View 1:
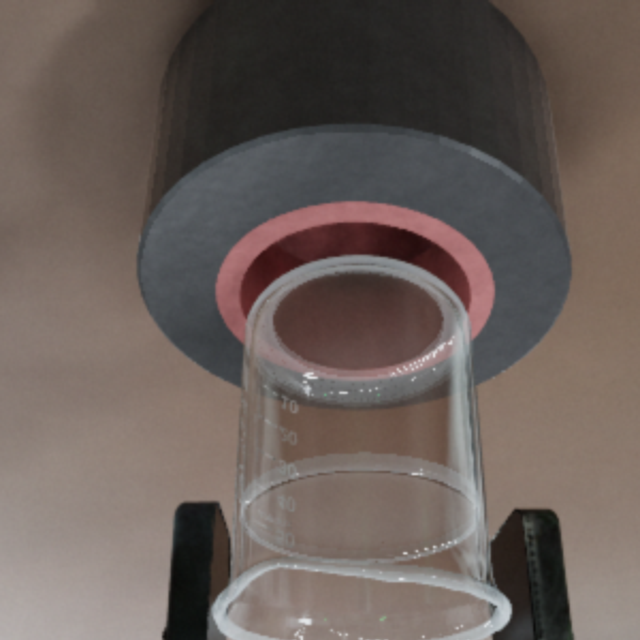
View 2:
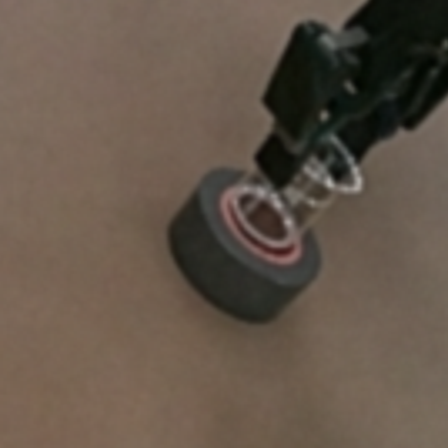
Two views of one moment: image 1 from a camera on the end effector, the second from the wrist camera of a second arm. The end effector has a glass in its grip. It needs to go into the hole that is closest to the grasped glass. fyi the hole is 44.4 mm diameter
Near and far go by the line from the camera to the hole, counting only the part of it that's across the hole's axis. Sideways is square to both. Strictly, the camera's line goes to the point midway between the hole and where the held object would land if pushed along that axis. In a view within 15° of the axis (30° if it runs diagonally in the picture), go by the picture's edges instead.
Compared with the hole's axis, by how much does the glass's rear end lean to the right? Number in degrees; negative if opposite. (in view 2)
1

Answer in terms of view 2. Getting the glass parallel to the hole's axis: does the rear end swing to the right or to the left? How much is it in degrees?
1 degree left

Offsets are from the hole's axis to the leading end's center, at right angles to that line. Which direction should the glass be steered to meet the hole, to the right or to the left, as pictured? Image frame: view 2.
It should be steered to the right.

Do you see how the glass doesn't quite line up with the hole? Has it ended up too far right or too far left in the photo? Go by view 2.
It's ended up too far left.

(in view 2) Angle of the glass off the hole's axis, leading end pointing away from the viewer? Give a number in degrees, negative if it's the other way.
1
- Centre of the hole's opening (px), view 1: [355, 306]
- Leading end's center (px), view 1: [358, 322]
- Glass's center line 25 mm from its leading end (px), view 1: [359, 434]
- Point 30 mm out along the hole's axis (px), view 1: [356, 444]
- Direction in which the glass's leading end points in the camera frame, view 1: [-0.02, -0.92, 0.40]
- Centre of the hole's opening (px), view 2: [262, 224]
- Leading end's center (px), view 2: [261, 218]
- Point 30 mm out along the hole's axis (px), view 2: [289, 190]
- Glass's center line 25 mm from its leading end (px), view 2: [285, 191]
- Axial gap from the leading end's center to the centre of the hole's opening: 2.3 mm
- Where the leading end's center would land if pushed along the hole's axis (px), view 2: [259, 221]
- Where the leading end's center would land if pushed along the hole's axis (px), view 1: [358, 312]

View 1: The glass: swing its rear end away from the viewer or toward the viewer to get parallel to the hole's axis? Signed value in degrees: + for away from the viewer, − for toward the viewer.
1
